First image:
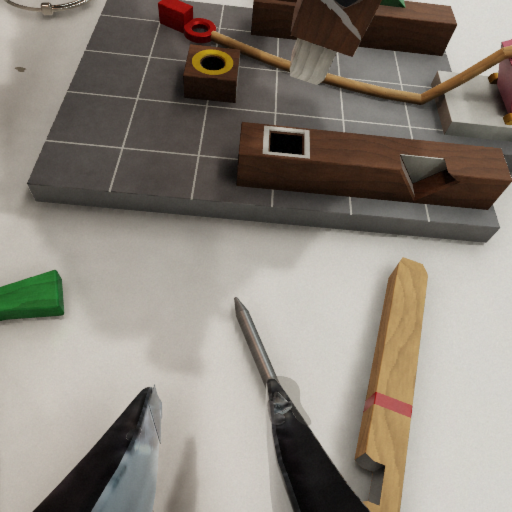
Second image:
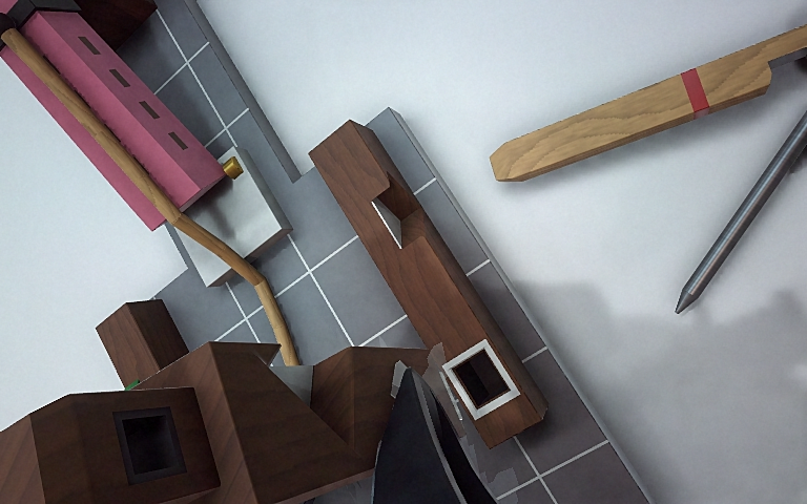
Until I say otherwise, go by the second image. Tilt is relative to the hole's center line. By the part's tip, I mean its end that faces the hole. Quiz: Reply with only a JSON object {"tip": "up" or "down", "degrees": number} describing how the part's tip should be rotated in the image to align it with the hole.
{"tip": "up", "degrees": 9}
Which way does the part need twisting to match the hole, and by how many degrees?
Counterclockwise, 5°
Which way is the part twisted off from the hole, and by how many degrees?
Clockwise, 5°
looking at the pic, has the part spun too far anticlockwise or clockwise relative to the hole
clockwise
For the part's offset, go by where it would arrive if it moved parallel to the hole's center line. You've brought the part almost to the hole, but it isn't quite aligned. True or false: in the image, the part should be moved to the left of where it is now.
False
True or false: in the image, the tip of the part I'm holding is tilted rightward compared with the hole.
True
